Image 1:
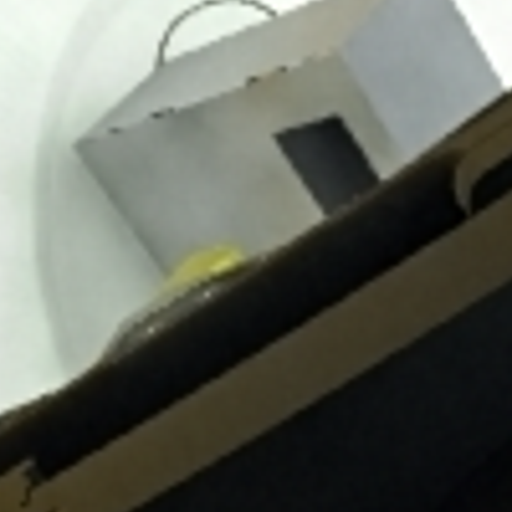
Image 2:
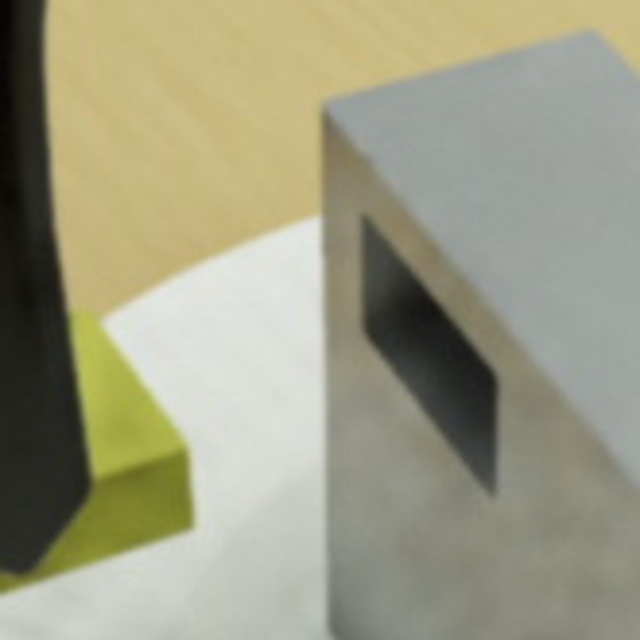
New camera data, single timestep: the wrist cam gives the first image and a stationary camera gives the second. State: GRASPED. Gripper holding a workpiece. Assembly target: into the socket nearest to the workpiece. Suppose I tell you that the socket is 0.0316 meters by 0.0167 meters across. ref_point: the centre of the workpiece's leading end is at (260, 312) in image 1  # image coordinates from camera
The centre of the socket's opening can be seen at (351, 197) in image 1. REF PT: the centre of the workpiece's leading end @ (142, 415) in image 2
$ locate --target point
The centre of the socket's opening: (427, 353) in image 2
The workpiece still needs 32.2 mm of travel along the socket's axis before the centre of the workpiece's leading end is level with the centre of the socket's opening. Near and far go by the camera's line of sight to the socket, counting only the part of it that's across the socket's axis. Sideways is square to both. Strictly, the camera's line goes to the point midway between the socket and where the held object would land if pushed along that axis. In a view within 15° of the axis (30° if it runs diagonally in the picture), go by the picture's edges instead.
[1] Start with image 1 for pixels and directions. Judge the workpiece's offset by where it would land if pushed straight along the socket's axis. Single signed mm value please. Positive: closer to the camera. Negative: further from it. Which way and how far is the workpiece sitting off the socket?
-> 2.1
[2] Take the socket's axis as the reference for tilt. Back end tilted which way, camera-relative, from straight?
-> Away from the camera.
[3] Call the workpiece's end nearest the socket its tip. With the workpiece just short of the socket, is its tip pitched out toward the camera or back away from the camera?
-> Out toward the camera
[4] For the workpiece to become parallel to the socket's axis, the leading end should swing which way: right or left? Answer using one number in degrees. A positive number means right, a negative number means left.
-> 0
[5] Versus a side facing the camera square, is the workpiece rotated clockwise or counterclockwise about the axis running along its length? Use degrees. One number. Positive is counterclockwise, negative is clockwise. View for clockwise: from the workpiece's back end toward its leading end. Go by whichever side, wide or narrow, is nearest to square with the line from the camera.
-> -25
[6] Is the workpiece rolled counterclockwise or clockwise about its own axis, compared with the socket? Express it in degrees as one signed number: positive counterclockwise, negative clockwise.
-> +2
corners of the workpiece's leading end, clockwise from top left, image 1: (190, 253), (235, 242), (329, 371), (282, 376)
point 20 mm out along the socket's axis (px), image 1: (293, 269)
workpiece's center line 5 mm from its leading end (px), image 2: (98, 429)
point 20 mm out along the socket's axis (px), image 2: (253, 403)
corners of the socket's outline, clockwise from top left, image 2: (361, 208), (498, 376), (496, 504), (362, 331)
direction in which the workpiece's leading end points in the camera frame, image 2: [0.93, -0.26, 0.25]
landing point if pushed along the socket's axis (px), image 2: (424, 334)
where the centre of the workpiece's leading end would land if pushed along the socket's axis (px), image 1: (357, 192)
